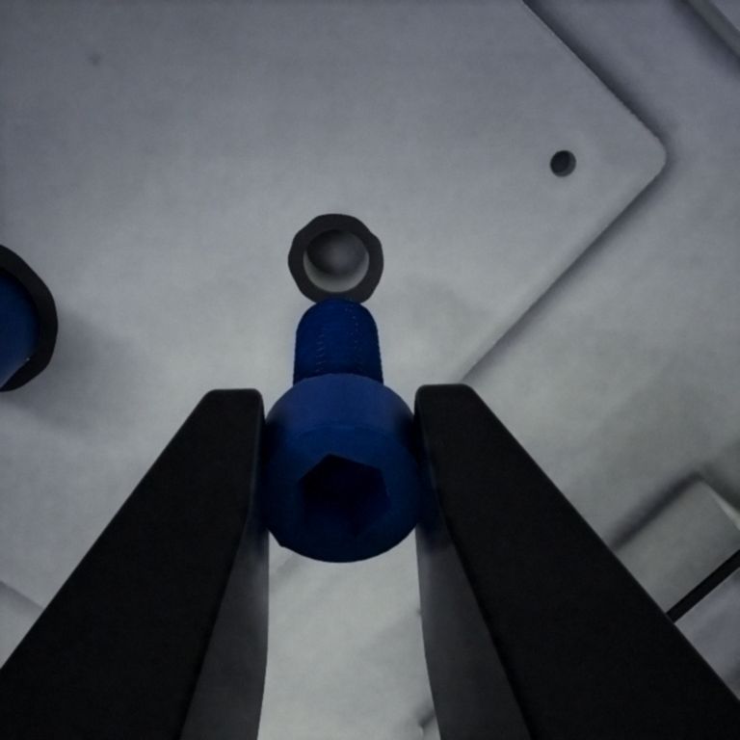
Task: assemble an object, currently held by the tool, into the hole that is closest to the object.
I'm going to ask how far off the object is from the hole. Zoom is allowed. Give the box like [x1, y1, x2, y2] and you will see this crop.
[170, 160, 560, 550]
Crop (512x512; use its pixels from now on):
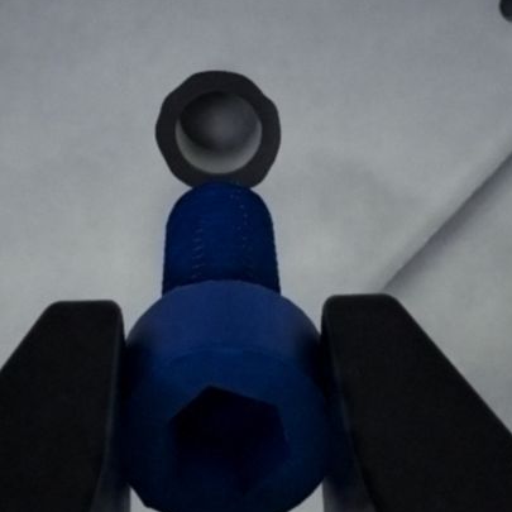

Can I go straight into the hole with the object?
Not yet. Swing the object's back end 7.3 deg up in the image, pivoting on its leading end. Then slide it straight in.

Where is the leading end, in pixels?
(219, 225)

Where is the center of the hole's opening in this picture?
(218, 134)

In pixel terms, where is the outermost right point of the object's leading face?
(272, 225)

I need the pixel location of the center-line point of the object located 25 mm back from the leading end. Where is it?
(225, 411)

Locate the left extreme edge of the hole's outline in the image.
(175, 134)

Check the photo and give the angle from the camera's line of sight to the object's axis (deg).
26.0 deg

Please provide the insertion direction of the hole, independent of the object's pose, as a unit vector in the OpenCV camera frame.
[-0.04, -0.36, 0.93]

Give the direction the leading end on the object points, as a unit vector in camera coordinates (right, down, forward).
[-0.05, -0.48, 0.88]

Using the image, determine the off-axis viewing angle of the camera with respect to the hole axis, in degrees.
14.1 deg

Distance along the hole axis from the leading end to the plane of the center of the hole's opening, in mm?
Hard to tell when looking along the axis: probably 26 to 39 mm. A look from the side would help.

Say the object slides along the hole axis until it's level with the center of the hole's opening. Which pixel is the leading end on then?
(219, 133)

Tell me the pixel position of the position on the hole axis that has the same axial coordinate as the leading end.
(219, 226)
